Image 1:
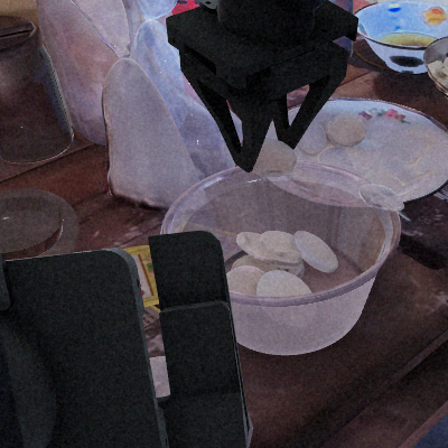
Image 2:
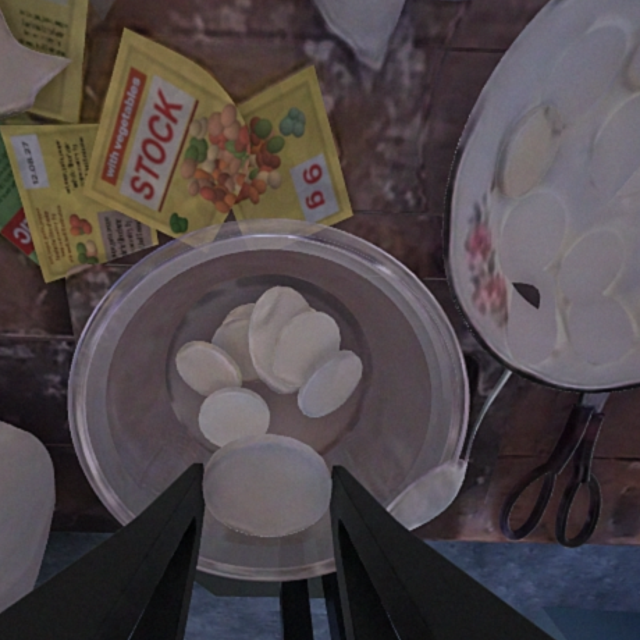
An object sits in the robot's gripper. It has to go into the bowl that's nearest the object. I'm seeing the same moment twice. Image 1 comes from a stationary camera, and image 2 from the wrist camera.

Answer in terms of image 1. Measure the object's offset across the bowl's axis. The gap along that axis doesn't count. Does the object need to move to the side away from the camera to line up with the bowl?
No
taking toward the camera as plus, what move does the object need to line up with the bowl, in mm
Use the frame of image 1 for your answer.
+7 mm
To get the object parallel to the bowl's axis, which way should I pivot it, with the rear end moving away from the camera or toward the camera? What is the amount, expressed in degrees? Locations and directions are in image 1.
8° away
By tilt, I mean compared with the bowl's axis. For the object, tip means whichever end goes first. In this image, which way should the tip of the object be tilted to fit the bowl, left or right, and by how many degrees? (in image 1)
Right, 8 degrees
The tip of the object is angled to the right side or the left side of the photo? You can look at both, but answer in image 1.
It is angled to the left side.
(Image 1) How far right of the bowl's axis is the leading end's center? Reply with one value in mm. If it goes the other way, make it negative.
-7
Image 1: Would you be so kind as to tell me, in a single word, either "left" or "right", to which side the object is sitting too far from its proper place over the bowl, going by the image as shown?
left
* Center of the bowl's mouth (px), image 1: (283, 221)
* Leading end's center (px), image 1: (267, 159)
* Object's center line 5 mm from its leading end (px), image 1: (268, 154)
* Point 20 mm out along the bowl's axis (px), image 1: (281, 199)
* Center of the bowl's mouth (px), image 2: (269, 433)
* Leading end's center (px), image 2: (267, 482)
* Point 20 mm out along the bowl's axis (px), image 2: (269, 458)
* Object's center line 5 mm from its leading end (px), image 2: (267, 495)
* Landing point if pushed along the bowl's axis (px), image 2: (267, 412)
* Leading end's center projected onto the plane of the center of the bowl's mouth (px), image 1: (273, 216)
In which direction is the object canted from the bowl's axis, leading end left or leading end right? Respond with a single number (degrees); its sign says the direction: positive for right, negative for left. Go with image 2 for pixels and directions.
-1
